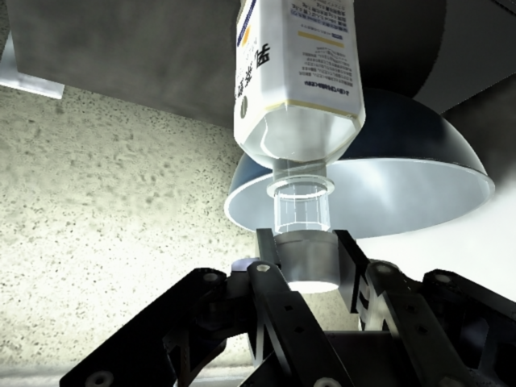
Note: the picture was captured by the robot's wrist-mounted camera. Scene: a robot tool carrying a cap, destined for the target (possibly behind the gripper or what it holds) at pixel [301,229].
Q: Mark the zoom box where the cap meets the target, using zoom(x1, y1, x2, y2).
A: zoom(250, 220, 370, 340)
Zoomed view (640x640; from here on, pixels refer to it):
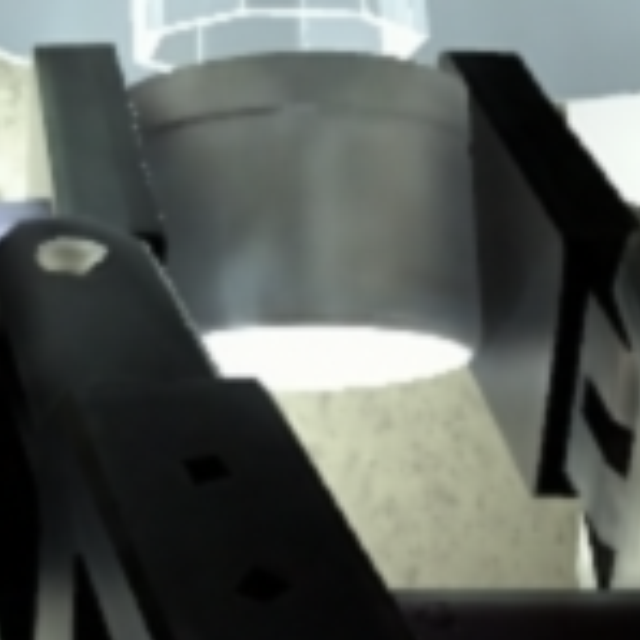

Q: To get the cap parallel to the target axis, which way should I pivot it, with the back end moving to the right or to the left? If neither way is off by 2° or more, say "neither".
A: neither

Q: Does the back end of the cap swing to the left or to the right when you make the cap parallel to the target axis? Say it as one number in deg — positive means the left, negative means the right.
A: 1

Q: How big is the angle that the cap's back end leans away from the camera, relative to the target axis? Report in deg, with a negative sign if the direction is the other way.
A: -5

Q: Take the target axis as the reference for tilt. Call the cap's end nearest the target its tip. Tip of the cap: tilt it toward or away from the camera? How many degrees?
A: Toward, 5°

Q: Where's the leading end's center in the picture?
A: (283, 108)

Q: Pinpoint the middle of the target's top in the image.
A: (276, 50)

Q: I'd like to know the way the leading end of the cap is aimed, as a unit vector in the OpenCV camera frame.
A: [0.00, -0.90, 0.43]

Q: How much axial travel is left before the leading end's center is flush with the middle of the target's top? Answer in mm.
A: 5.7 mm

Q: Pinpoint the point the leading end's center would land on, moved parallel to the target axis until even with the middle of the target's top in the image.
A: (280, 44)
